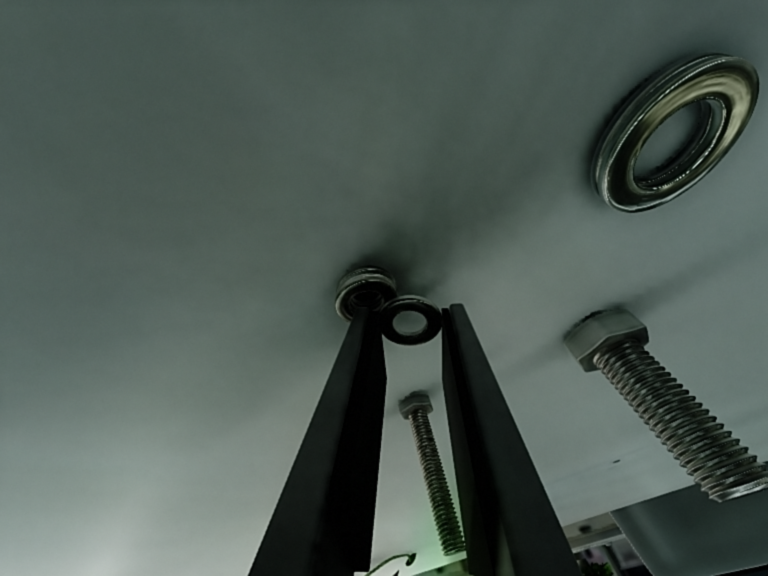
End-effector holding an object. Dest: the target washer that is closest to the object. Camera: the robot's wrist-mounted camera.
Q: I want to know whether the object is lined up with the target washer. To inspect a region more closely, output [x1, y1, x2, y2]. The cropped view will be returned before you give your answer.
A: [300, 210, 500, 410]
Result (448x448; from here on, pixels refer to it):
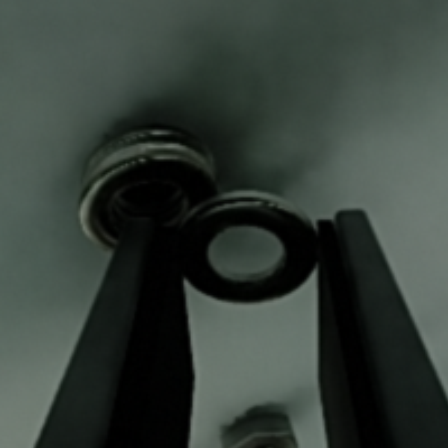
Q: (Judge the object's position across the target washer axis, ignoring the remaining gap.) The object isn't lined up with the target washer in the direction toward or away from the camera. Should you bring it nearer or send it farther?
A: Nearer
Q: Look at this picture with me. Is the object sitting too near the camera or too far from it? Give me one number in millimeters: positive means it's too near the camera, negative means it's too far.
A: -5.9 mm
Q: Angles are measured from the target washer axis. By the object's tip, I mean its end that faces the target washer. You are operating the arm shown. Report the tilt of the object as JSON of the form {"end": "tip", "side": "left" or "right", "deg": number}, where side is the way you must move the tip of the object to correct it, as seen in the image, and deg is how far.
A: {"end": "tip", "side": "left", "deg": 12}
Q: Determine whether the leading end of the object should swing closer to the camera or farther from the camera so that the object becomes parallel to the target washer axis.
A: Closer
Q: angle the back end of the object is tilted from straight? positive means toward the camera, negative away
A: +8°
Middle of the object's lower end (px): (245, 246)
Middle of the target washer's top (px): (150, 211)
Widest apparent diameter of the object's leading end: 142 px
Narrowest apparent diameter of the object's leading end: 105 px
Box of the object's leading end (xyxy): [175, 189, 317, 295]
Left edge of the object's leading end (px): (176, 254)
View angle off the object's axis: 42°
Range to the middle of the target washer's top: 9.0 cm
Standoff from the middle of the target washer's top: 5.4 mm
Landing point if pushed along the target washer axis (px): (236, 218)
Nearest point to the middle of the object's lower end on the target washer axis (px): (155, 239)
